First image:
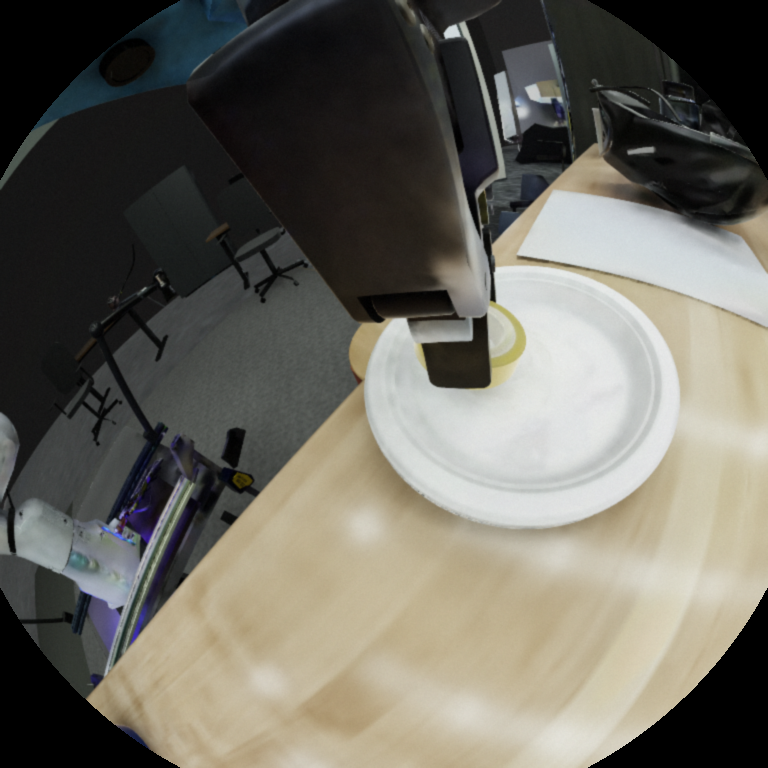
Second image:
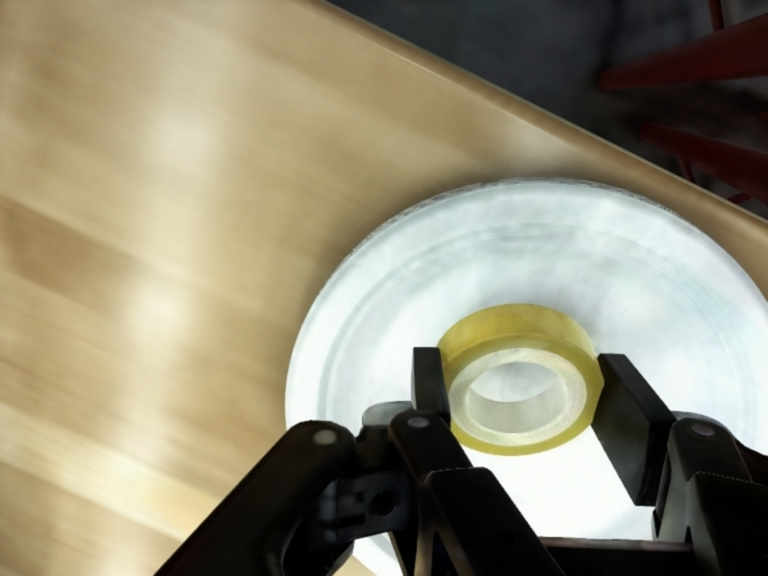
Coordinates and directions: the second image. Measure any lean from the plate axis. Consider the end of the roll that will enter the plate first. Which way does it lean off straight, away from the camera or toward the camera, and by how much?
Toward the camera, 17.2°
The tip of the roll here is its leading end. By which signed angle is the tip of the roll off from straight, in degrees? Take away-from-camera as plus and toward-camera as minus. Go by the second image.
-17.2°
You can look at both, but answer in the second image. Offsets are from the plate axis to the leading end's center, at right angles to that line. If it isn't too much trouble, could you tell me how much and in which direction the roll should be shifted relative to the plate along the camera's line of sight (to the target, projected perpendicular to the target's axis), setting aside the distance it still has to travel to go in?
27.0 mm away from the camera
